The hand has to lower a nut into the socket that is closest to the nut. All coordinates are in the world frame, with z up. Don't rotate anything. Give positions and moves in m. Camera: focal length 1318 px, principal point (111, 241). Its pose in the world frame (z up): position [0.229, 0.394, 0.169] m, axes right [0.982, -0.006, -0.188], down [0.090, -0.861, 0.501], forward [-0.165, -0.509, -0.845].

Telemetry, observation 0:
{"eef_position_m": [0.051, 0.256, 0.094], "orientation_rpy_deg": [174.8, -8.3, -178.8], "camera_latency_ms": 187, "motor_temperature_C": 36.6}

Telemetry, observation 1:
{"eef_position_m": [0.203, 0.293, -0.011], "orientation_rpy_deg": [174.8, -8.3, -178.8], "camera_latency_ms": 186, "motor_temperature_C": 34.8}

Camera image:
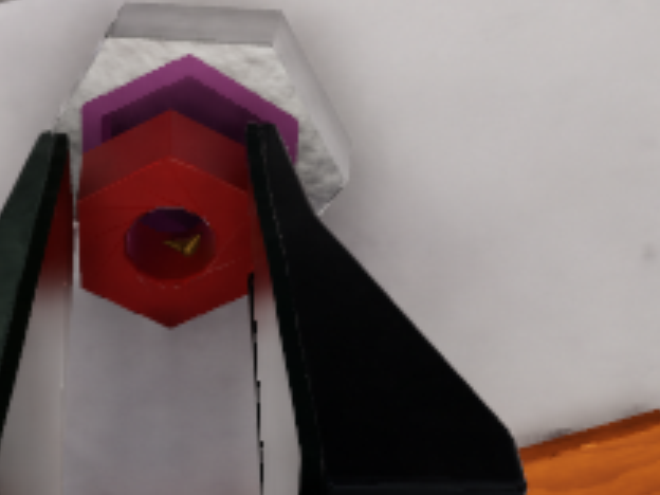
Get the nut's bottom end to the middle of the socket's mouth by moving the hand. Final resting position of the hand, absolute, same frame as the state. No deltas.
[0.205, 0.295, -0.016]
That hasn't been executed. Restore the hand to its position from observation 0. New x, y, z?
[0.051, 0.256, 0.094]
